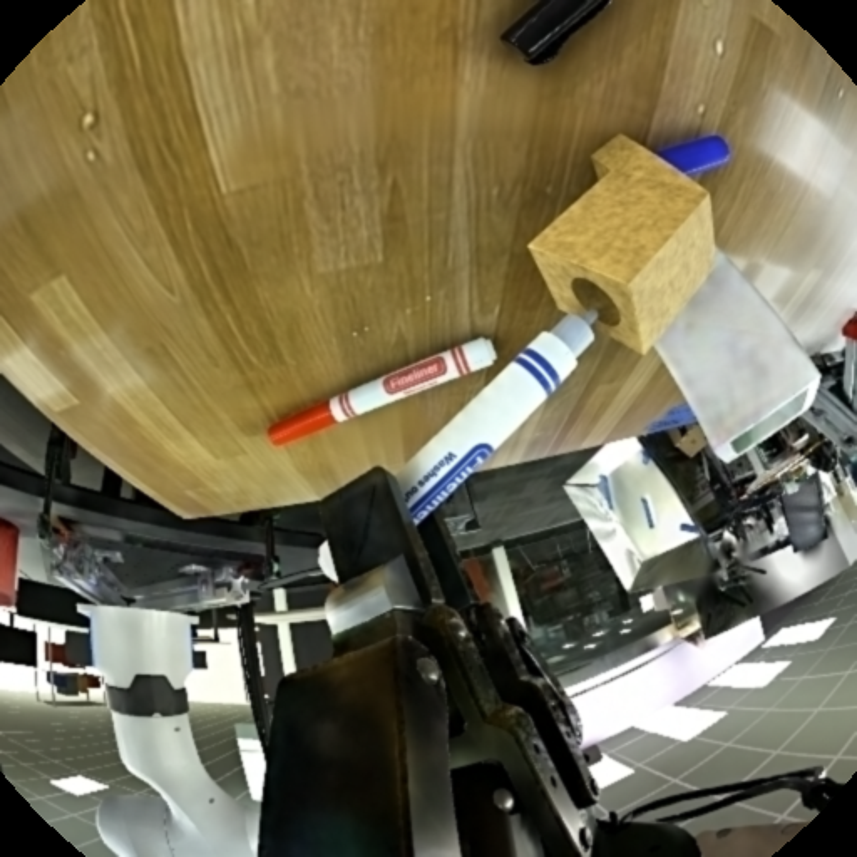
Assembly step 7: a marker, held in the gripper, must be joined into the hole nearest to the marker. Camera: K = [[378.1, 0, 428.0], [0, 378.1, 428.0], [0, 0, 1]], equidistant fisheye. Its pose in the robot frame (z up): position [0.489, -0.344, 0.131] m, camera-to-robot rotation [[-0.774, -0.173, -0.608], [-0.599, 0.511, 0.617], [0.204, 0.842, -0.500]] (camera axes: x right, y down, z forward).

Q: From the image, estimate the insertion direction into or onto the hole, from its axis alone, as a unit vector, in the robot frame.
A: [-0.36, -0.84, -0.40]
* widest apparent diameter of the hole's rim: 64 px
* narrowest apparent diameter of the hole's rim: 26 px
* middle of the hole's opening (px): [595, 302]
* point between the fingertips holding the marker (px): [380, 504]
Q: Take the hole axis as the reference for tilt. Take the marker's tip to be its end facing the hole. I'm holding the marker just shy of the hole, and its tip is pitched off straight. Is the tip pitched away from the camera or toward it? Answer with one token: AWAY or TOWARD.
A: AWAY
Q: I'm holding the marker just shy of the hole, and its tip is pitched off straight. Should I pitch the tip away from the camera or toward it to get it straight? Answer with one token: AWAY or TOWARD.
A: TOWARD
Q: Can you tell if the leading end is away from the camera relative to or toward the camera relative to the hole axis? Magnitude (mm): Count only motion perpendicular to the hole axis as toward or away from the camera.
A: away, 0.1 mm
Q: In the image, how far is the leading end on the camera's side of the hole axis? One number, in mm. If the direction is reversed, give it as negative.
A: -0.1
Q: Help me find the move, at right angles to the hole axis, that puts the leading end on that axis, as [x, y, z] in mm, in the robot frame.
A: [1.3, 0.2, -1.5]
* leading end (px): [595, 311]
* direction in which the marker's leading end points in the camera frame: [0.71, -0.70, -0.04]
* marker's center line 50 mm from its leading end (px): [481, 427]
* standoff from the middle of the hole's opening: 2.1 mm
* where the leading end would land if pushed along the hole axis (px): [600, 306]
